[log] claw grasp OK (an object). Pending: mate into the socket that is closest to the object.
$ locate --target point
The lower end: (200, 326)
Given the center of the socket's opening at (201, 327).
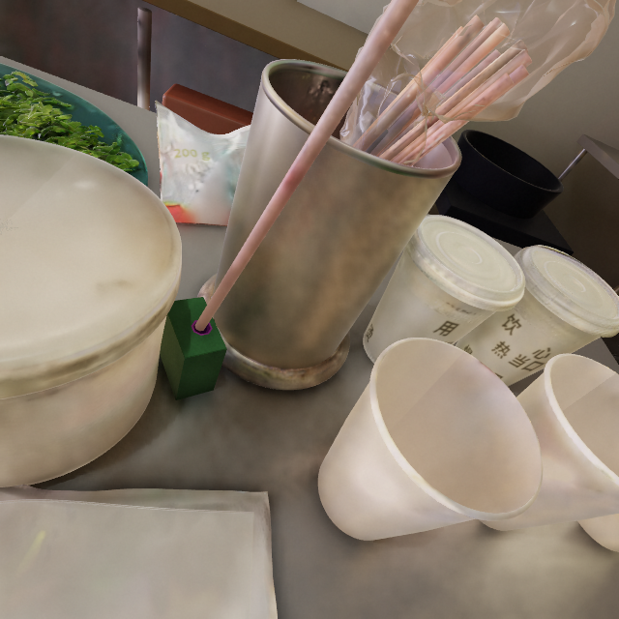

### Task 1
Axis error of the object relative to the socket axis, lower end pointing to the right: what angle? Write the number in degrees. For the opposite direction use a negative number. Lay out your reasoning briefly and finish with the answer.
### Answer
Lower end at (200, 326)
50 mm back along its center line: (233, 274)
If it were straight, that would be at (216, 257)
The difference has a component of 20.1 px to the right
At about 2.29 px/mm, that's 20.1 / 2.29 = 8.8 mm
Its rear end leans asin(8.8 / 50) = 10° that way, so its lower end points to the left
So: -10

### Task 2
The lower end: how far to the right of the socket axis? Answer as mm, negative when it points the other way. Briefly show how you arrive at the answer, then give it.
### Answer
Lower end at (200, 326), socket at (201, 327)
Gap along the axis ≈ 1.5 mm
Pushed straight in, it lands at (199, 328)
Its miss has a component of 1.8 px to the left
Scale that way ≈ 1.91 px/mm
Offset = 1.8 / 1.91 = 0.9 mm
So: -0.9

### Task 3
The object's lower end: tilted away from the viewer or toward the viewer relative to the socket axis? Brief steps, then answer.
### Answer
Lower end at (200, 326)
50 mm back along its center line: (233, 274)
If it were straight, that would be at (216, 257)
The difference has a component of 9.8 px toward the viewer
At about 1.47 px/mm, that's 9.8 / 1.47 = 6.7 mm
Its rear end leans asin(6.7 / 50) = 8° that way, so its lower end points away from the viewer
So: Away
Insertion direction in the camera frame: [-0.34, 0.65, 0.68]
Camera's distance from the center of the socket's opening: 21.8 cm
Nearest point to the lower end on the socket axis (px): (202, 325)
